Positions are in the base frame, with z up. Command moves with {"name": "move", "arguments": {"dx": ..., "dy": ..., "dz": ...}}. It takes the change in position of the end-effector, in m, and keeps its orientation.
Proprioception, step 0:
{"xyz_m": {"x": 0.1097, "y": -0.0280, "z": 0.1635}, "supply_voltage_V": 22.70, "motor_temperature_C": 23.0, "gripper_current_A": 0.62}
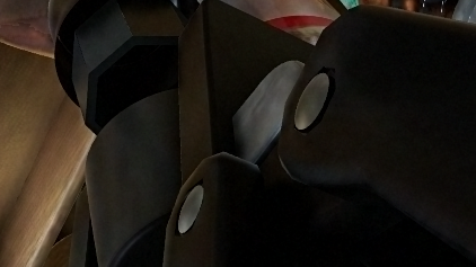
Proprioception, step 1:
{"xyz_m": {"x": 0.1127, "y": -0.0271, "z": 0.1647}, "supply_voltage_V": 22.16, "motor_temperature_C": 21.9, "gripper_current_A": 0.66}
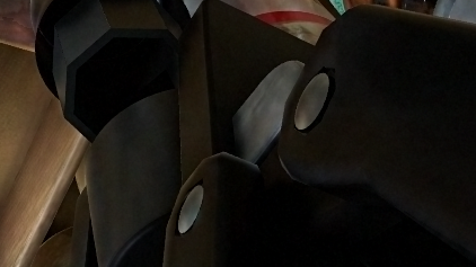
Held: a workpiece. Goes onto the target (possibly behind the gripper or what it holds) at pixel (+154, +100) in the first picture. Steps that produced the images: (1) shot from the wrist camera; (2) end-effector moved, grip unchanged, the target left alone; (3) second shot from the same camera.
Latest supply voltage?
22.16 V
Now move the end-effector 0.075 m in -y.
{"name": "move", "arguments": {"dx": 0.0000, "dy": -0.0750, "dz": 0.0000}}
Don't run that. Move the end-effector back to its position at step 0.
{"name": "move", "arguments": {"dx": -0.0030, "dy": -0.0009, "dz": -0.0012}}
